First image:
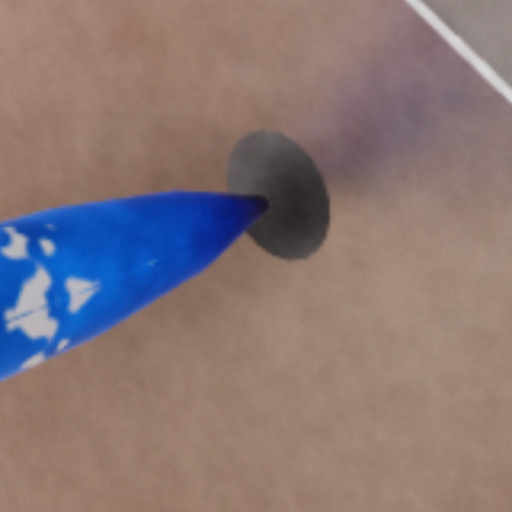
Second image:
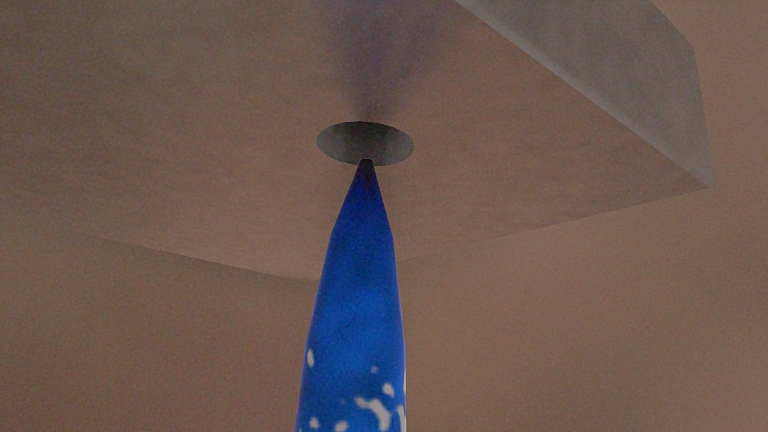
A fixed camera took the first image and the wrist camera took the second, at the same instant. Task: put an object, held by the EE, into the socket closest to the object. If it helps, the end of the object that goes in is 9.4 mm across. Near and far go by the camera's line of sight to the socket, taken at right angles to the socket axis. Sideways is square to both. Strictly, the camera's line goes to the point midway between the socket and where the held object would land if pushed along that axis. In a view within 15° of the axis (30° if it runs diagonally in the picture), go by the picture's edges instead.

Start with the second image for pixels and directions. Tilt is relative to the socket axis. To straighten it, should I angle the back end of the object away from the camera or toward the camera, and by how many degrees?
Away from the camera, 4.8 degrees
